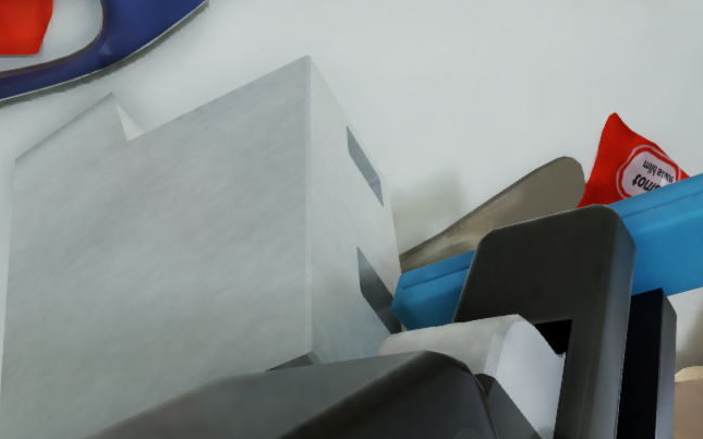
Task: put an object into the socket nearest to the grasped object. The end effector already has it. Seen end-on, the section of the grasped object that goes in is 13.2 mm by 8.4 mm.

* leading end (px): [415, 317]
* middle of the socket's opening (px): [380, 298]
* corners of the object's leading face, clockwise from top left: [398, 272], [439, 323], [431, 361], [387, 309]
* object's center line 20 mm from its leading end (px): [523, 285]
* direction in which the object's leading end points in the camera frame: [-0.83, 0.34, 0.44]
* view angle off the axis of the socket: 75°
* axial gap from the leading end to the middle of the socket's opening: 2.9 mm
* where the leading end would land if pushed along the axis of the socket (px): [399, 323]
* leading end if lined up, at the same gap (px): [396, 291]
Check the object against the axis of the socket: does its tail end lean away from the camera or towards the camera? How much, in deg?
18° towards
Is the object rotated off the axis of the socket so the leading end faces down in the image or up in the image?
up
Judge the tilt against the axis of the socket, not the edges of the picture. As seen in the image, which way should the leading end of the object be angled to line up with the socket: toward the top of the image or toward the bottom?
bottom
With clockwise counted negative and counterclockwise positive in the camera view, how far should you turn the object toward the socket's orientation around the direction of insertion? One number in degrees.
+6°
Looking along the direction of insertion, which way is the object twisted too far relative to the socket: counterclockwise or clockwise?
clockwise
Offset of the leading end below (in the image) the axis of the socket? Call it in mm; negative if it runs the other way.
4.8
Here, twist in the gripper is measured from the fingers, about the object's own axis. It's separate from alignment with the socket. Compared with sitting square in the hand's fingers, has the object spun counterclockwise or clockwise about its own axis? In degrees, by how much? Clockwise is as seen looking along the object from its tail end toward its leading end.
1° counterclockwise
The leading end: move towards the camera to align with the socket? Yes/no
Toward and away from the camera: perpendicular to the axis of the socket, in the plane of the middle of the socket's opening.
yes
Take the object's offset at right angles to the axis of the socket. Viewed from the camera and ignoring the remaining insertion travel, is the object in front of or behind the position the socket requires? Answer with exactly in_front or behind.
behind
